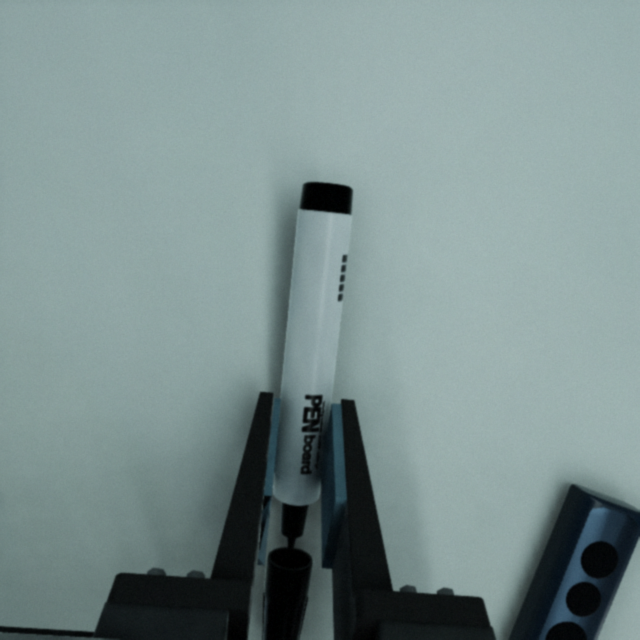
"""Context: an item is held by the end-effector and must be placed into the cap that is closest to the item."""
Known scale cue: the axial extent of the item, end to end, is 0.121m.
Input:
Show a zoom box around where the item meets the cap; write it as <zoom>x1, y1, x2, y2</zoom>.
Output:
<zoom>200, 470, 340, 610</zoom>
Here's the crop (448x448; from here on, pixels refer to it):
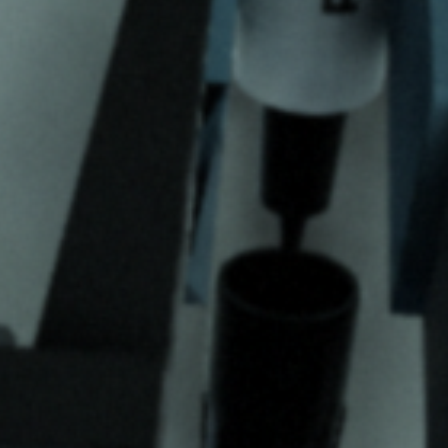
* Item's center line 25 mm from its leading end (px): [312, 30]
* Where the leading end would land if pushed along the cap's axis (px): [285, 282]
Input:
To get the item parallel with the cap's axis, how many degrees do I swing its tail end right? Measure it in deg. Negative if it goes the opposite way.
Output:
1
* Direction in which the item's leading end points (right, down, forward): [-0.10, 0.98, 0.18]
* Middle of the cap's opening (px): [288, 282]
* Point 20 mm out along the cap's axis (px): [310, 100]
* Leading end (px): [290, 247]
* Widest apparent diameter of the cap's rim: 125 px
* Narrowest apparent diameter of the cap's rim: 63 px
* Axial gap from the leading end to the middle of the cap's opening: 4 mm
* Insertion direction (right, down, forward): [-0.12, 0.99, 0.06]
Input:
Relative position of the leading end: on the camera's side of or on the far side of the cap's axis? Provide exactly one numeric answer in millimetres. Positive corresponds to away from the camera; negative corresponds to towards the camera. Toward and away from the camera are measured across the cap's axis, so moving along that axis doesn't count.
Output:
0
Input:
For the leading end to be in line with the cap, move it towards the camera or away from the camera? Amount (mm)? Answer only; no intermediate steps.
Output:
0 mm
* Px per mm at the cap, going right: 9.3
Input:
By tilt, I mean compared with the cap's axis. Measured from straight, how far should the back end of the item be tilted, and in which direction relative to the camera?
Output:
7°, away from the camera
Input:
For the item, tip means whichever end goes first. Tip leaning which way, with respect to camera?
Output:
Away from the camera.
